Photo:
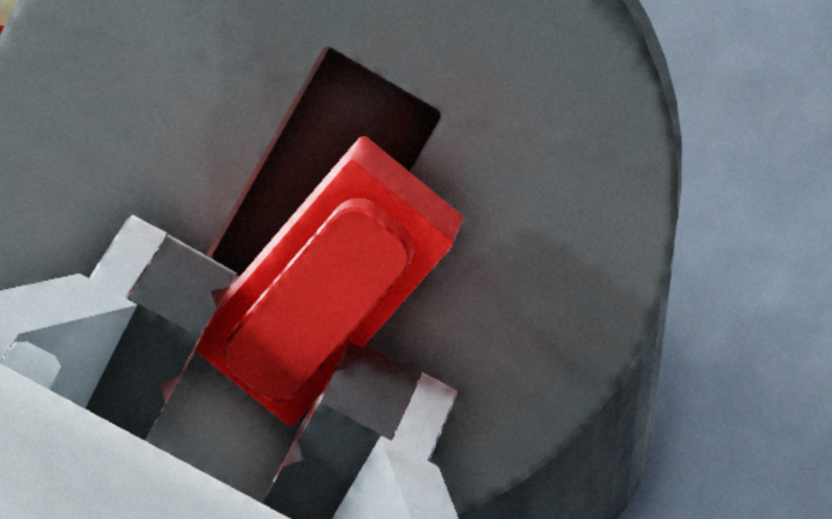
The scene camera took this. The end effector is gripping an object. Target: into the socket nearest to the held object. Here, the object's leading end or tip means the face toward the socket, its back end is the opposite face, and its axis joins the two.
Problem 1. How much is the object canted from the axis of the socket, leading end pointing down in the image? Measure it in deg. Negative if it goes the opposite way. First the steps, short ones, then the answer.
Leading end at (333, 268)
10 mm back along its center line: (320, 295)
If it were straight, that would be at (322, 280)
The difference has a component of 14.9 px down in the image
At about 8.32 px/mm, that's 14.9 / 8.32 = 1.8 mm
Its back end leans asin(1.8 / 10) = 10° that way, so its leading end points up in the image
Final answer: -10
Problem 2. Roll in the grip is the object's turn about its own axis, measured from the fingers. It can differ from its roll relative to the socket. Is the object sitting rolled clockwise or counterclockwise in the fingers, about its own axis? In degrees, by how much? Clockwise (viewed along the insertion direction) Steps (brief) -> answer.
Across its leading end, its midline runs from (282, 227) to (384, 310)
Square in the fingers, that would run from (275, 237) to (391, 300)
So it's rolled about 12° clockwise
Final answer: clockwise, 12 deg
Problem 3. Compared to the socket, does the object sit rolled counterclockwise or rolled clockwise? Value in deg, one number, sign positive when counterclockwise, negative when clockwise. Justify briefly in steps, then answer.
Across its leading end, its midline runs from (282, 227) to (384, 310)
Matched to the socket, that would run from (275, 236) to (390, 300)
So it's rolled about 11° clockwise
Final answer: -11
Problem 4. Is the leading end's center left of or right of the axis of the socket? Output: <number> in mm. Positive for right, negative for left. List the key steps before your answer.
Leading end at (333, 268), socket at (319, 191)
Gap along the axis ≈ 5.8 mm
Pushed straight in, it lands at (339, 262)
Its miss has a component of 18.9 px right
Scale that way ≈ 8.03 px/mm
Offset = 18.9 / 8.03 = 2.4 mm
Final answer: 2.4
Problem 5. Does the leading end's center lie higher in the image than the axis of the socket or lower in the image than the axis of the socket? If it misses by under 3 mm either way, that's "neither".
lower
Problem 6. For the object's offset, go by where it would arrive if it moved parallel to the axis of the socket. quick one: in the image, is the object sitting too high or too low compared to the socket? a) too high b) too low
b
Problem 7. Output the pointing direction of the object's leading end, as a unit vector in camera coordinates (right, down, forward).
[0.11, -0.32, 0.94]
